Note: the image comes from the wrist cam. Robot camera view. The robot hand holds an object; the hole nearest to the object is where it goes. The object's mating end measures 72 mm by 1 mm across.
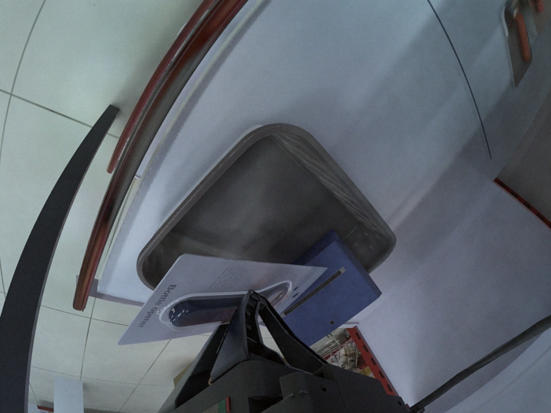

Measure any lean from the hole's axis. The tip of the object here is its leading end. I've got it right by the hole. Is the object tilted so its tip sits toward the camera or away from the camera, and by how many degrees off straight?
Tip toward the camera, 4°
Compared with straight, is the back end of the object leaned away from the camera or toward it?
Away from the camera
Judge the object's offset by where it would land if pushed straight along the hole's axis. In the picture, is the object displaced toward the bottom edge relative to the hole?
No
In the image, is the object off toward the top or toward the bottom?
Top
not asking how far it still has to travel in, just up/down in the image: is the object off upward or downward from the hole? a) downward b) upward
b
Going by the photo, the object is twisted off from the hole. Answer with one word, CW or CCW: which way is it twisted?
CCW
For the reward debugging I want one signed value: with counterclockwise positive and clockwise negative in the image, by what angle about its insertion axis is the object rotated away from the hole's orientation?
5°
